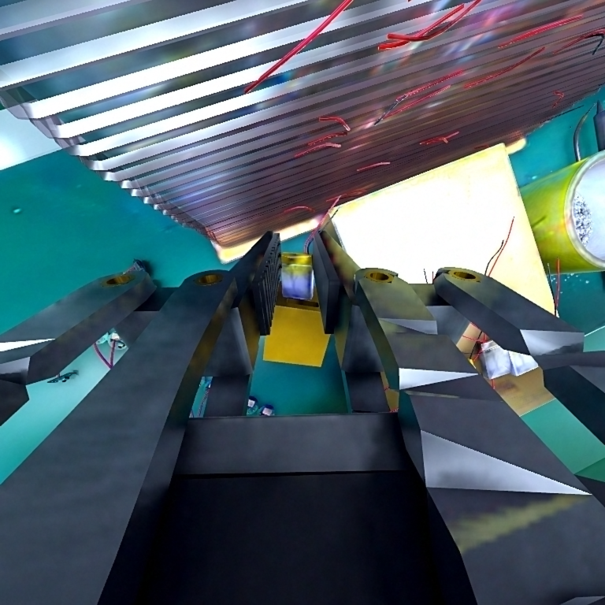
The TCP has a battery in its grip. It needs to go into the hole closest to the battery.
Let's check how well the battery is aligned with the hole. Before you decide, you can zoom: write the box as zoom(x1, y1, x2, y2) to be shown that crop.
zoom(220, 170, 410, 360)
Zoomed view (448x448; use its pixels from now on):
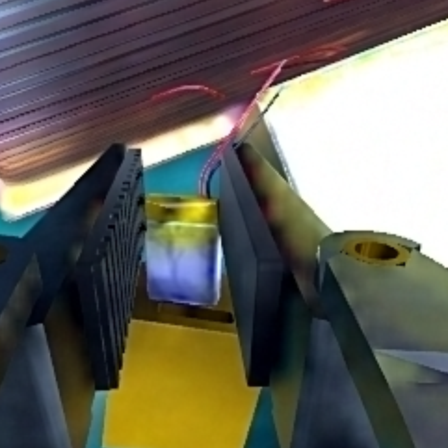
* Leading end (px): (183, 299)
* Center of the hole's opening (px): (195, 312)
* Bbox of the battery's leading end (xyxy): [147, 292, 220, 308]
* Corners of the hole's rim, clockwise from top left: (158, 301), (232, 312), (234, 324), (156, 313)
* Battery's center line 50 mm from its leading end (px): (180, 104)
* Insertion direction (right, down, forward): [-0.17, 0.88, 0.45]
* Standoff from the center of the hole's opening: 2 mm
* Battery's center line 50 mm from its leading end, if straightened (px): (218, 107)
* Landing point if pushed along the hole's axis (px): (182, 305)
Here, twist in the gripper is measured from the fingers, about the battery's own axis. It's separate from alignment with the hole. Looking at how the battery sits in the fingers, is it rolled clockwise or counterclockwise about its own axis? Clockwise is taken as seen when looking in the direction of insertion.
Clockwise
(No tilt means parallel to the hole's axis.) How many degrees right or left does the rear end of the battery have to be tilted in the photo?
10° right.
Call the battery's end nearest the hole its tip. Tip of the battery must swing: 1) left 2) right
1
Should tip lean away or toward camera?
toward
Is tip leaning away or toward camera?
away
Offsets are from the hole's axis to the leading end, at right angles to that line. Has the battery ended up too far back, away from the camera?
Yes
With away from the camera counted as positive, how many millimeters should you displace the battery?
-3 mm
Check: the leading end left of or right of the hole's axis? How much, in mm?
Left, 4 mm
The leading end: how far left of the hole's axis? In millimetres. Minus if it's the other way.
4
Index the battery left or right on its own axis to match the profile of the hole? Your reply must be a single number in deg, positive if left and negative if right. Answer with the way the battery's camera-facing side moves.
-14
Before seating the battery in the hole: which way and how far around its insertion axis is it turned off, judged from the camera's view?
clockwise 14°
